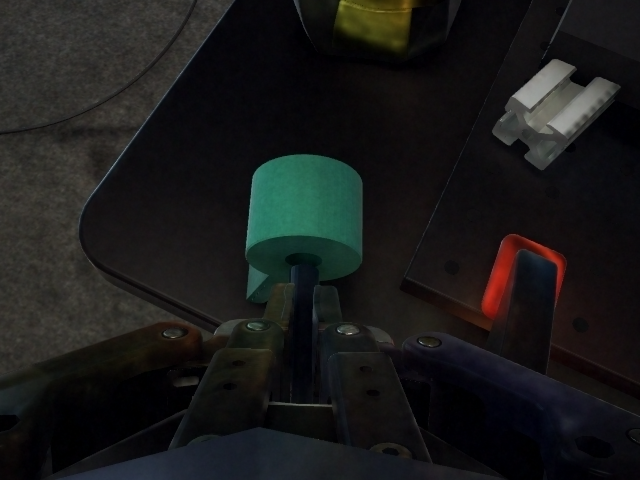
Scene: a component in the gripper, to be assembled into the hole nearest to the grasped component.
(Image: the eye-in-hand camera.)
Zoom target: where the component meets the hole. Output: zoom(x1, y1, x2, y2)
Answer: zoom(230, 240, 360, 370)
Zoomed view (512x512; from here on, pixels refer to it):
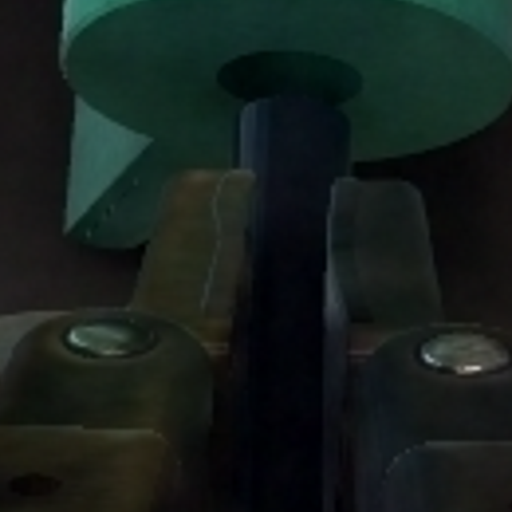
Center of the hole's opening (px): [290, 80]
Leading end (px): [292, 121]
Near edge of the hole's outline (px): [291, 50]
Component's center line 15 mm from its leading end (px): [286, 287]
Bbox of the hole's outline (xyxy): [216, 50, 364, 109]
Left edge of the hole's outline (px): [216, 77]
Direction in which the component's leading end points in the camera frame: [0.02, -0.85, 0.52]
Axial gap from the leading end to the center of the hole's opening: 2.8 mm
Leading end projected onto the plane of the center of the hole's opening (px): [293, 90]
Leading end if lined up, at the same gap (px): [288, 111]
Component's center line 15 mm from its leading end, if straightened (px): [284, 294]

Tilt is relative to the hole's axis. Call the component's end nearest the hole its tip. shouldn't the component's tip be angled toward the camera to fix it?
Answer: yes

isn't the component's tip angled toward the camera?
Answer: no

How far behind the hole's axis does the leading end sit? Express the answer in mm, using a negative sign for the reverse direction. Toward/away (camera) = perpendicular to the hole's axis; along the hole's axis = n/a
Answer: 2.1
